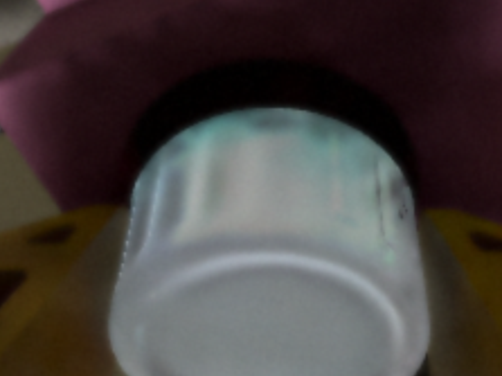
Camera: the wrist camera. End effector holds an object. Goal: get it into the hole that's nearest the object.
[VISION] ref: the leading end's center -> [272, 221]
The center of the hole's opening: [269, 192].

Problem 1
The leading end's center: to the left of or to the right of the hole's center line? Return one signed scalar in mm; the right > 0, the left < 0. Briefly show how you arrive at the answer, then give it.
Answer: Leading end at [272, 221], hole at [269, 192]
Gap along the axis ≈ 3.0 mm
Pushed straight in, it lands at [272, 208]
Its miss has a component of 3.8 px to the right
Scale that way ≈ 5.97 px/mm
Offset = 3.8 / 5.97 = 0.6 mm
Final answer: 0.6
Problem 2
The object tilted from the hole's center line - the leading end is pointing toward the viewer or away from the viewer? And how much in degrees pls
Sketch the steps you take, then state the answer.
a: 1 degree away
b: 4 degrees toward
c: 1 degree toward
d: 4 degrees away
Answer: Leading end at [272, 221]
20 mm back along its center line: [269, 329]
If it were straight, that would be at [269, 322]
The difference has a component of 7.3 px away from the viewer
At about 5.27 px/mm, that's 7.3 / 5.27 = 1.4 mm
Its back end leans asin(1.4 / 20) = 4° that way, so its leading end points toward the viewer
Final answer: b
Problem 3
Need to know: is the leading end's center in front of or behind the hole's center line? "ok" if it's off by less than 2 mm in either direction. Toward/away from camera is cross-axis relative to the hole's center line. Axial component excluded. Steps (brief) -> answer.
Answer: Leading end at [272, 221], hole at [269, 192]
Gap along the axis ≈ 3.0 mm
Pushed straight in, it lands at [272, 208]
Its miss has a component of 15.8 px away from the viewer
Scale that way ≈ 4.76 px/mm
Offset = 15.8 / 4.76 = 3.3 mm
Final answer: behind
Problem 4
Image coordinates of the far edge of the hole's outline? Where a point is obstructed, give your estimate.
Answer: [266, 302]
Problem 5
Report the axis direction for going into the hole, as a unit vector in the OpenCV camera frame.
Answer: [0.01, -0.42, 0.91]
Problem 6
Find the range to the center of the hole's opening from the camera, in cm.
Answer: 10.6 cm
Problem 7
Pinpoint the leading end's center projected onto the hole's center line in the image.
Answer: [268, 204]
